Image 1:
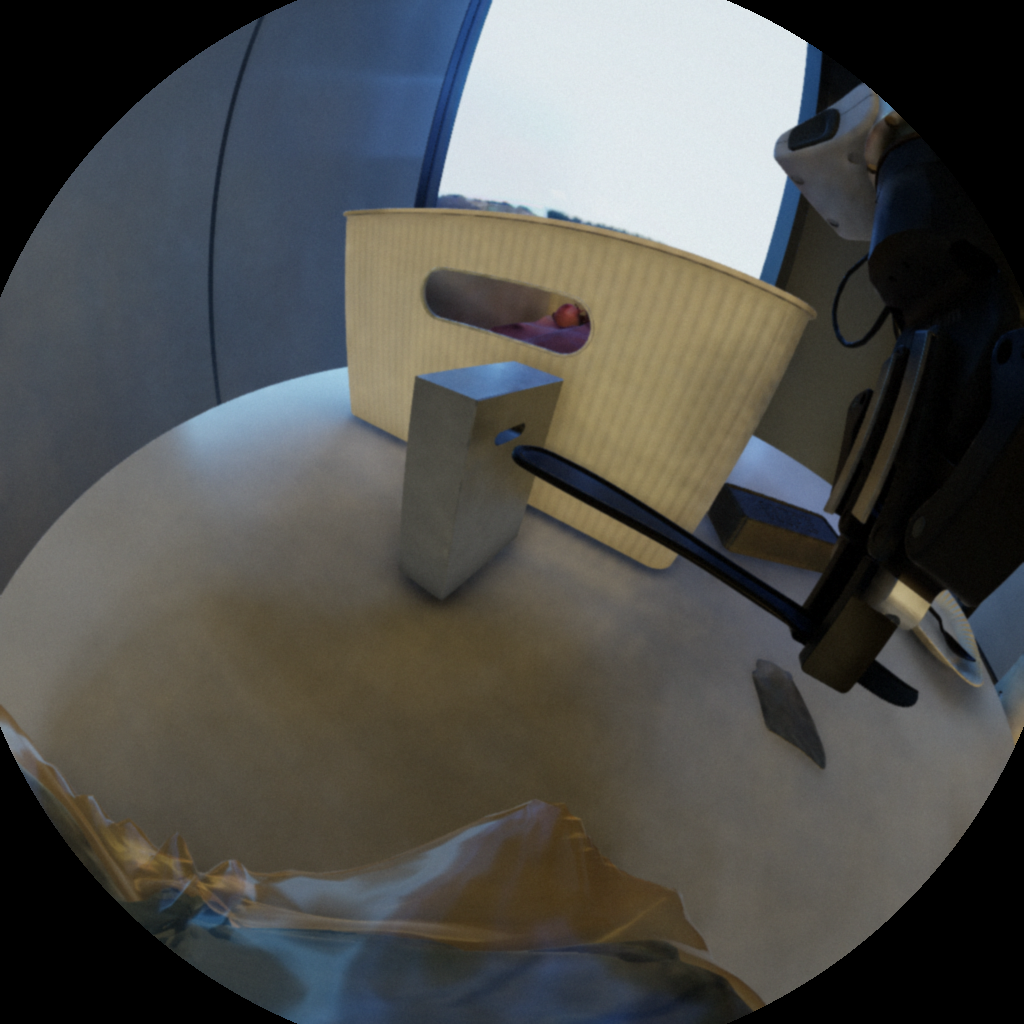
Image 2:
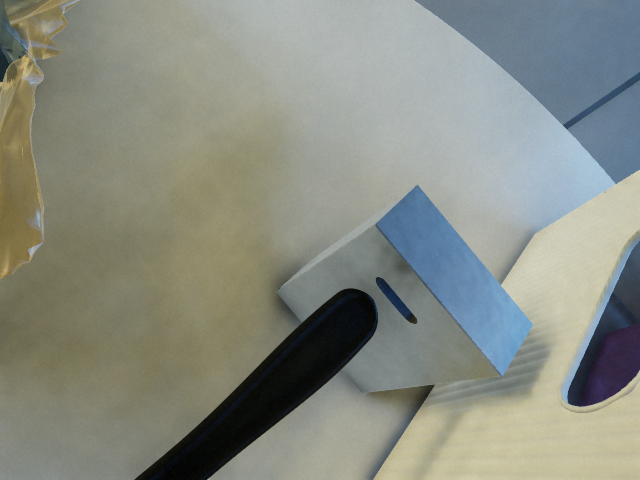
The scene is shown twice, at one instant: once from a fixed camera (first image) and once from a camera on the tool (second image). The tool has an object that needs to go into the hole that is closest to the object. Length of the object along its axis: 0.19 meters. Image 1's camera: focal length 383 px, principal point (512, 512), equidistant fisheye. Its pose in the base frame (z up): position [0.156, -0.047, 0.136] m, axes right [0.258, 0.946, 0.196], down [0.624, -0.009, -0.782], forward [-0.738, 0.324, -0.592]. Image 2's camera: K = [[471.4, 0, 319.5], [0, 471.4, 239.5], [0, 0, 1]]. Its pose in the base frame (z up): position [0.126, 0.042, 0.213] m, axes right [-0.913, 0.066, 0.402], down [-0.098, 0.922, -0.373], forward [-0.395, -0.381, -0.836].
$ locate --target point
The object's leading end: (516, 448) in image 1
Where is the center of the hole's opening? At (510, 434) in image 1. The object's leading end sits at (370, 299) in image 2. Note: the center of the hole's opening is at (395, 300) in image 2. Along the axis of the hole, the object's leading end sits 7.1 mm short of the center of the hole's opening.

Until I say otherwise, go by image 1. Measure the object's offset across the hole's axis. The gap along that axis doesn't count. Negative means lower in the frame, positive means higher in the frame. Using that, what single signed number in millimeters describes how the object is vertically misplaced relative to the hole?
-4 mm
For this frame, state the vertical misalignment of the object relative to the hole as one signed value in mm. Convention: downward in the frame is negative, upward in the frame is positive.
-4 mm
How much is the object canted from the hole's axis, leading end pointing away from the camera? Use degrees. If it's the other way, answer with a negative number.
+2.4
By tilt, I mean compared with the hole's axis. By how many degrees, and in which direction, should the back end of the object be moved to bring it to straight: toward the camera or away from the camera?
2.4°, away from the camera
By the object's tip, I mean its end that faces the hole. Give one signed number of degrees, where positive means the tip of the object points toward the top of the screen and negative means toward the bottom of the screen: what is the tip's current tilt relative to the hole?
3.2
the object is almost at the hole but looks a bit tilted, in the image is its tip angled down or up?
its tip is angled up.
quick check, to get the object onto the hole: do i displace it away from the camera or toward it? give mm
away from the camera, 6 mm
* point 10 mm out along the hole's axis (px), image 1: (532, 444)
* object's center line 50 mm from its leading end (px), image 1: (639, 519)
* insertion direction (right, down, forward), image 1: [-0.83, -0.46, 0.33]
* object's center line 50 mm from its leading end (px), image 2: (265, 396)
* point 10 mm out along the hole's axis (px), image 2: (380, 318)
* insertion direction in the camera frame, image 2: [0.63, -0.55, 0.55]
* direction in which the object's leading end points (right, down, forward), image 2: [0.68, -0.51, 0.52]
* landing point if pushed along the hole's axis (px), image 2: (382, 287)
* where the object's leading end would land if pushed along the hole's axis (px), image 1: (500, 441)
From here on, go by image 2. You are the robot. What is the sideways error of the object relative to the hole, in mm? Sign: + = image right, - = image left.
-7 mm
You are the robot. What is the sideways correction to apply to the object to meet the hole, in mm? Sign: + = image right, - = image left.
+7 mm
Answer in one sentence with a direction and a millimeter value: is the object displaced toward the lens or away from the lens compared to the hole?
It is displaced 1 mm toward the lens.
